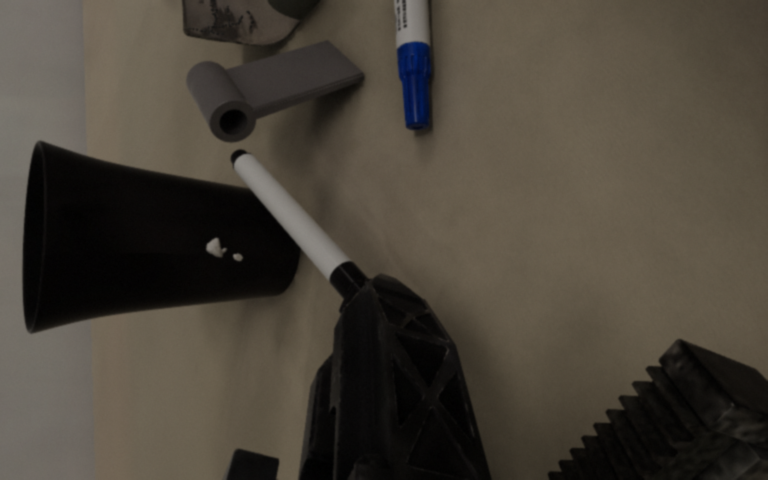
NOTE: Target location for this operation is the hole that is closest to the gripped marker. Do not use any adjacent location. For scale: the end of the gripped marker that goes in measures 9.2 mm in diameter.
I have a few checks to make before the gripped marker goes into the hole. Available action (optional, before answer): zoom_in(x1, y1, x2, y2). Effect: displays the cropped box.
zoom_in(160, 60, 300, 200)
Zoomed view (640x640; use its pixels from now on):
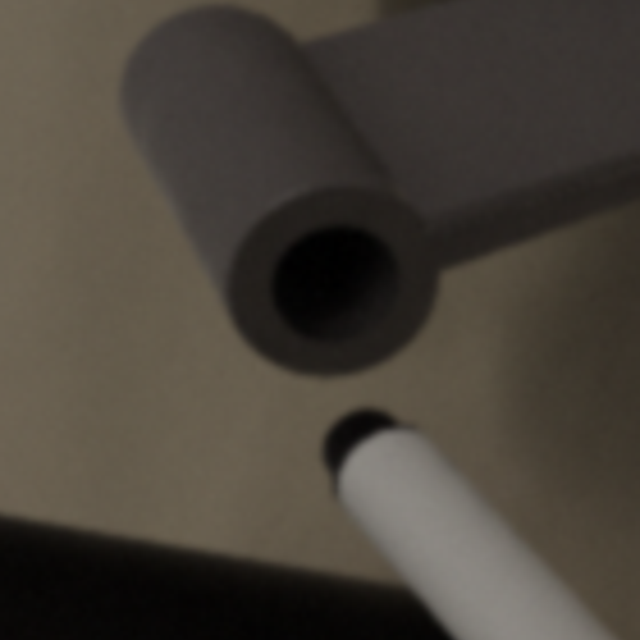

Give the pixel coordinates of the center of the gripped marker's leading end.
[360, 444]

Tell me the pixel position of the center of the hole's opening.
[336, 284]

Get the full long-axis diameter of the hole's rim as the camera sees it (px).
130

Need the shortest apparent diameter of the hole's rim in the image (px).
114

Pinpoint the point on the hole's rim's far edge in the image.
[365, 333]

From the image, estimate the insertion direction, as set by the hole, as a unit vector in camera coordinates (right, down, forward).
[-0.49, -0.63, 0.60]

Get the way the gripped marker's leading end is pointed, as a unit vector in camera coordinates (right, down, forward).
[-0.60, -0.59, 0.54]

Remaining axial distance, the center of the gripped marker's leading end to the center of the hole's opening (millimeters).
29.6 mm

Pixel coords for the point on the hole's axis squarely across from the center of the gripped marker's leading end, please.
[441, 451]

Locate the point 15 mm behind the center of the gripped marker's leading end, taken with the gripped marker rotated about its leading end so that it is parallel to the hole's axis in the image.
[419, 544]

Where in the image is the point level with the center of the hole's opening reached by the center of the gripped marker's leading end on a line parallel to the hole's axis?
[260, 274]

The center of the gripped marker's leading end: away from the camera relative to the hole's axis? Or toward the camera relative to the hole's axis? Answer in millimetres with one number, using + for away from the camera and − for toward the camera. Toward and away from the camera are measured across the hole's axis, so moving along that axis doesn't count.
-4.6

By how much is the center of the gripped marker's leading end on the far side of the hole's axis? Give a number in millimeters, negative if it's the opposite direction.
-4.6

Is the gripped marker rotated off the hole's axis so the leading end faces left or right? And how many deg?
7.2° left

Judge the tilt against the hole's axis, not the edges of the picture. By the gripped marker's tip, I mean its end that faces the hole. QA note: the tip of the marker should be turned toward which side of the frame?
Right

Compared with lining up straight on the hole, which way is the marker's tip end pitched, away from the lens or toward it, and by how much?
Toward the lens, 2.5°
